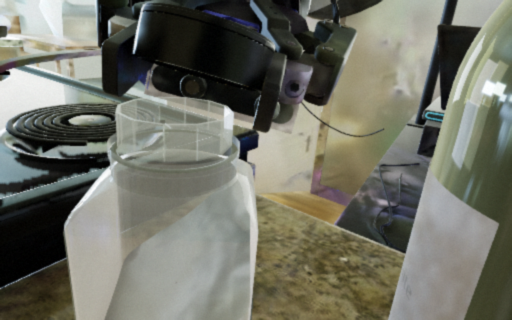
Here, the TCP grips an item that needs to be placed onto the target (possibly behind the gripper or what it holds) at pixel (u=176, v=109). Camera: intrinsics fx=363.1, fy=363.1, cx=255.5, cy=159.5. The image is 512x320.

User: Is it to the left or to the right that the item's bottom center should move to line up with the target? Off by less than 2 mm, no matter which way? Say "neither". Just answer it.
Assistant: left

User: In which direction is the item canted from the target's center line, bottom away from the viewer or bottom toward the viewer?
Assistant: toward

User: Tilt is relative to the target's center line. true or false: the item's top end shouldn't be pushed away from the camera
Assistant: true

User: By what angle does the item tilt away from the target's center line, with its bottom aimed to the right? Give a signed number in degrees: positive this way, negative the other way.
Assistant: -13

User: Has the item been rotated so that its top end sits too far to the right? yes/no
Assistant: yes
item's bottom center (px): (199, 75)
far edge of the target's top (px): (177, 96)
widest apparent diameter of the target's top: 118 px
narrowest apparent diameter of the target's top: 28 px
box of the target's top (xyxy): [115, 96, 233, 125]
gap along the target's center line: 15 mm
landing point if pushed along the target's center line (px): (199, 109)
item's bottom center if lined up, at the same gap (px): (175, 73)
